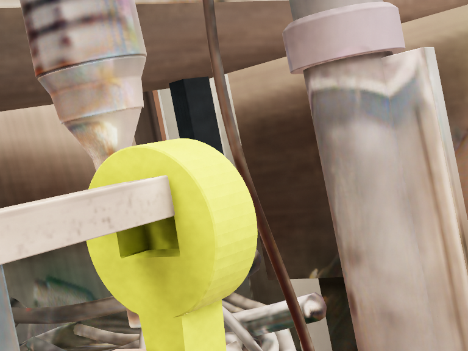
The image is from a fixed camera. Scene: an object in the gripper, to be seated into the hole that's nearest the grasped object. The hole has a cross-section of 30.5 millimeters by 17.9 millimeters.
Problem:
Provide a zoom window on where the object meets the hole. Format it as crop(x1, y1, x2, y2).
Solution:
crop(0, 0, 280, 280)
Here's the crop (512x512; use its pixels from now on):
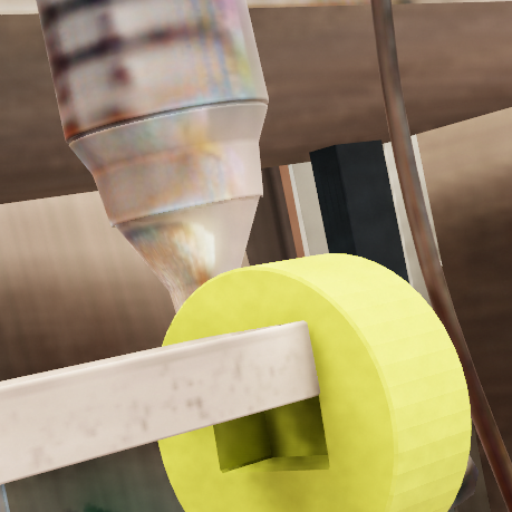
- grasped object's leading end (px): [262, 365]
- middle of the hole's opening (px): [267, 428]
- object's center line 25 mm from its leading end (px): [176, 386]
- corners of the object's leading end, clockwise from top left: [206, 337], [307, 319], [321, 395], [220, 408]
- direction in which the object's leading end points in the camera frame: [0.58, -0.14, 0.81]
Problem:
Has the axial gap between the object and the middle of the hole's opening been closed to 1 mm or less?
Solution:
yes
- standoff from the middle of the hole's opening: 0.3 mm
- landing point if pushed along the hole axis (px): [263, 365]
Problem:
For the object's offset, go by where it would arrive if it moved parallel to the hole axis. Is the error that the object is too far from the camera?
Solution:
No
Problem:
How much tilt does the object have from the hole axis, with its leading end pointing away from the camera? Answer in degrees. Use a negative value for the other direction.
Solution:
+1
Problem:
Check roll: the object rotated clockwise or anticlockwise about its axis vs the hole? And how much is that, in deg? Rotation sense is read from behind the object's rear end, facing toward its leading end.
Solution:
3° anticlockwise
